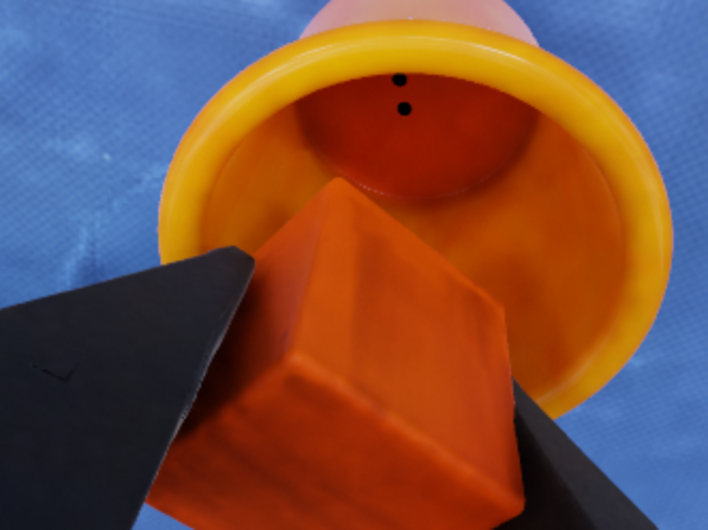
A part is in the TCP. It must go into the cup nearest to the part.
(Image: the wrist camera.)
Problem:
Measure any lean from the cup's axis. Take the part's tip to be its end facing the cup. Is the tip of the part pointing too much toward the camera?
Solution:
Yes

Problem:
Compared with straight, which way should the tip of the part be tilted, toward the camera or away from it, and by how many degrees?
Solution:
Away from the camera, 4°

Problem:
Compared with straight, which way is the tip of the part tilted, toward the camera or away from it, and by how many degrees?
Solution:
Toward the camera, 4°

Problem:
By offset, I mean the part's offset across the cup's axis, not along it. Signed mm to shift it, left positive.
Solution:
-6 mm

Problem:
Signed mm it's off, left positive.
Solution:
6 mm

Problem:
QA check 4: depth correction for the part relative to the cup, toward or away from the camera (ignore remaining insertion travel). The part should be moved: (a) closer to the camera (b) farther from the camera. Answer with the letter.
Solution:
a

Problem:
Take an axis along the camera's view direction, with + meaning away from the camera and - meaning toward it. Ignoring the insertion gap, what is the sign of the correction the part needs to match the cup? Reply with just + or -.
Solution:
-

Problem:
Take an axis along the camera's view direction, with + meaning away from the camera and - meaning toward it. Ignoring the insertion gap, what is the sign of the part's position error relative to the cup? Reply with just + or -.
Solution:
+
